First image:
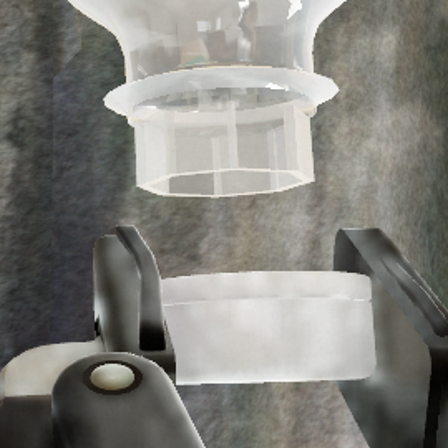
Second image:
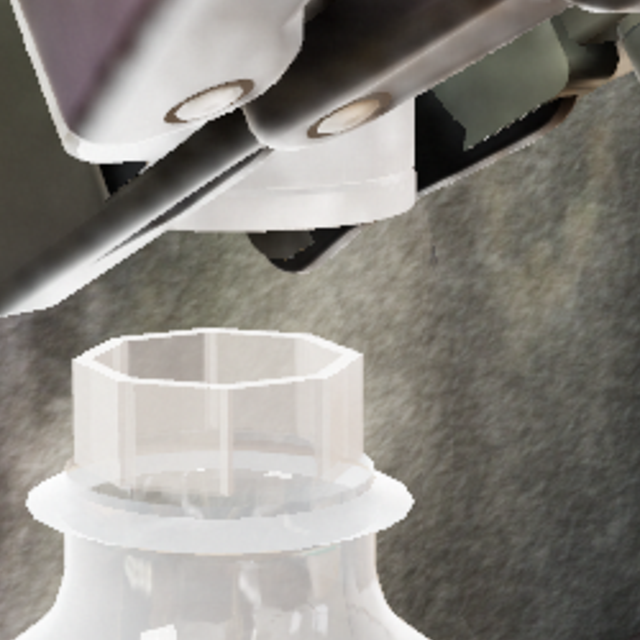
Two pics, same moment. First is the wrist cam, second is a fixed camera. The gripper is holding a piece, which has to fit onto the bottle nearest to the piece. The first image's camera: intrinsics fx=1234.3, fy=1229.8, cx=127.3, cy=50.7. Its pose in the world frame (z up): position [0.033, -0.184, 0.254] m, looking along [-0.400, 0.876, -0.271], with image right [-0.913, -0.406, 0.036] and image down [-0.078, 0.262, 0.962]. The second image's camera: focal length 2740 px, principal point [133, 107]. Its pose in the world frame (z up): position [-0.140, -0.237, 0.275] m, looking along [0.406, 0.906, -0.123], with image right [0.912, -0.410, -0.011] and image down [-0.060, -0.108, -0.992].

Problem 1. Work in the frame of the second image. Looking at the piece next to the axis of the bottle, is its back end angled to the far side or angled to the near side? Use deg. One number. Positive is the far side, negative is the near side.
1

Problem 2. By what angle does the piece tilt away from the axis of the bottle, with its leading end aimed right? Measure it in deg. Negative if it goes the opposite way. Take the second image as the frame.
0

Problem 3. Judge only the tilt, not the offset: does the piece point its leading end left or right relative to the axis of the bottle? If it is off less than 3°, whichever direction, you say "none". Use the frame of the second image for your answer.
none

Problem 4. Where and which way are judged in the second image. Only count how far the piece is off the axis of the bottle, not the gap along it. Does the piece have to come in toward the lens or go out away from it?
out

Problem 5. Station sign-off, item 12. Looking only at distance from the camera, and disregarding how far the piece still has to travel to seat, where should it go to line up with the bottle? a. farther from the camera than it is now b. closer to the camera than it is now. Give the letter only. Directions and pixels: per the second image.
a

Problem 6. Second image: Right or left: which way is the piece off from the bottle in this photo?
It's off to the right.

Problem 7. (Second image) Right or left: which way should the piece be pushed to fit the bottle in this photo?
It should be pushed to the left.
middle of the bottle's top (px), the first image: [226, 183]
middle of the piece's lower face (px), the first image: [254, 281]
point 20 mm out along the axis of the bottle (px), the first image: [235, 338]
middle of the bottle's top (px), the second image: [216, 356]
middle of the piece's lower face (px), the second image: [232, 203]
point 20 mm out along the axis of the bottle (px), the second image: [214, 111]
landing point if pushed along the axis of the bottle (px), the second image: [233, 368]
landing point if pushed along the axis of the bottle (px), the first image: [248, 178]
